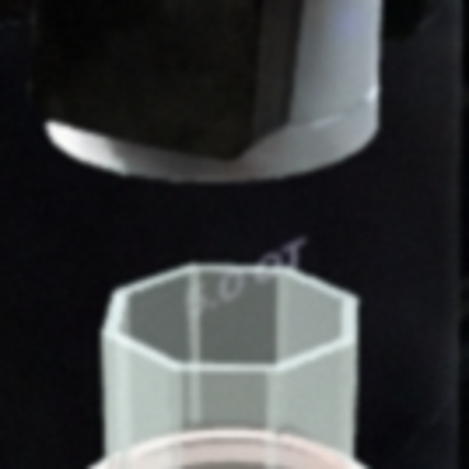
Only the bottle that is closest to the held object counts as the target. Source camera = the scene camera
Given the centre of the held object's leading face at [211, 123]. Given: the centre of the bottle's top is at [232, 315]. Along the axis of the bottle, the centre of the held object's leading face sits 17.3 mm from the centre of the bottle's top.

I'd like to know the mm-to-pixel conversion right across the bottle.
10.6

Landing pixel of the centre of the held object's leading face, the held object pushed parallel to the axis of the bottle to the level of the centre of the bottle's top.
[211, 293]

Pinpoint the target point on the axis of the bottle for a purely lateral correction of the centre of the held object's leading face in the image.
[233, 141]

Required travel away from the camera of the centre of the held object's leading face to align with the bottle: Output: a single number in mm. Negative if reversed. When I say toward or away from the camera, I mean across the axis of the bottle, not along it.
-4.9

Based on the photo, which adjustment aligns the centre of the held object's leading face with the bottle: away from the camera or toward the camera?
Toward

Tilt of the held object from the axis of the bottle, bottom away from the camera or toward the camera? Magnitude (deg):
Away, 0.3 degrees

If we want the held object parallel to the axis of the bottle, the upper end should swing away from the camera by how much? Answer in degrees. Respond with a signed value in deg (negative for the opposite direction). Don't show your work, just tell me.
0.3

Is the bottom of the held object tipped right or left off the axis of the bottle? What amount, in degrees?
Left, 0.7 degrees
